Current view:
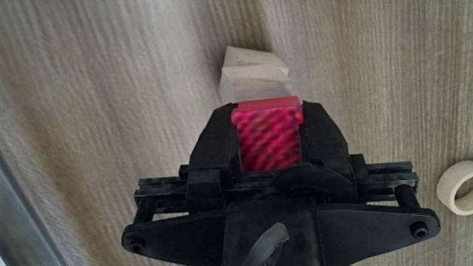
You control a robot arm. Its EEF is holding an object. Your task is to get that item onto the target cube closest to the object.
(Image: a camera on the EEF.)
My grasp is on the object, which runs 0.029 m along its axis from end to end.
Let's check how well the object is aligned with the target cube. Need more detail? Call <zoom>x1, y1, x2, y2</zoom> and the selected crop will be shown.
<zoom>210, 40, 340, 170</zoom>
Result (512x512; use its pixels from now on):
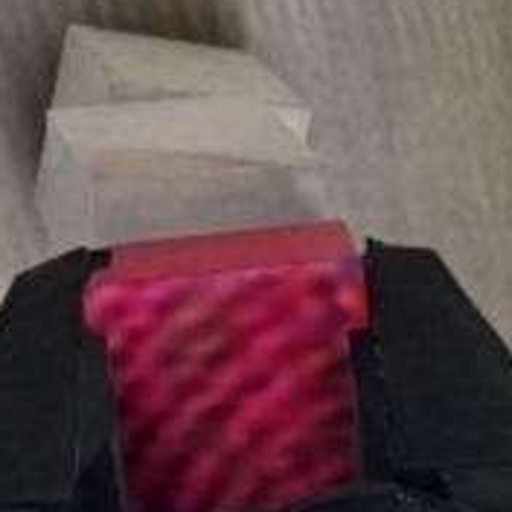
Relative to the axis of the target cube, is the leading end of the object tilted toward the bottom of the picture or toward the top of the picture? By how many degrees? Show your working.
Leading end at (239,350)
20 mm back along its center line: (237,390)
If it were straight, that would be at (292,427)
The difference has a component of 36.1 px toward the top of the picture
At about 8.24 px/mm, that's 36.1 / 8.24 = 4.4 mm
Its back end leans asin(4.4 / 20) = 13° that way, so its leading end points toward the bottom of the picture
Final answer: Down, 13°
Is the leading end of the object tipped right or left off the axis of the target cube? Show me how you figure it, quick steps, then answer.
Leading end at (239,350)
20 mm back along its center line: (237,390)
If it were straight, that would be at (292,427)
The difference has a component of 52.7 px left
At about 8.91 px/mm, that's 52.7 / 8.91 = 5.9 mm
Its back end leans asin(5.9 / 20) = 17° that way, so its leading end points right
Final answer: Right
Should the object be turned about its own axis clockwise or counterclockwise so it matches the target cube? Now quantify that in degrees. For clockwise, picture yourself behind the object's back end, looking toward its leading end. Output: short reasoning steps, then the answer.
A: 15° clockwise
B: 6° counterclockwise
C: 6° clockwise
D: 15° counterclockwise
Across its leading end, its midline runs from (120,363) to (359,337)
Matched to the target cube, that would run from (120,351) to (360,350)
So it's rolled about 6° counterclockwise
Final answer: C
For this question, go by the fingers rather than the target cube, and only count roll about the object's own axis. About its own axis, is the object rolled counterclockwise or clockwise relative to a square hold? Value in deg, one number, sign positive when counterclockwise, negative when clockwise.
2
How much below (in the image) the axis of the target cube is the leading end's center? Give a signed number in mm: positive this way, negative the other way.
3.2
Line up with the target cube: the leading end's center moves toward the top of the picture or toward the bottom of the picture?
Up
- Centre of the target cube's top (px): (210,283)
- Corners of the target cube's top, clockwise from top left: (91,181), (330,161), (319,377), (94,401)
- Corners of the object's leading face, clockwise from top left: (105,244), (348,217), (371,454), (135,477)
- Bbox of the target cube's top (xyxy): [91, 161, 330, 401]
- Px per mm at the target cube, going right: 7.8
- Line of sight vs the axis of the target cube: 28°
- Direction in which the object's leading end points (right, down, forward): [0.09, -0.23, 0.97]
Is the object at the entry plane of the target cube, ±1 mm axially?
No
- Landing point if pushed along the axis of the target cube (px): (209,307)
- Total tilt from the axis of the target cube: 22°
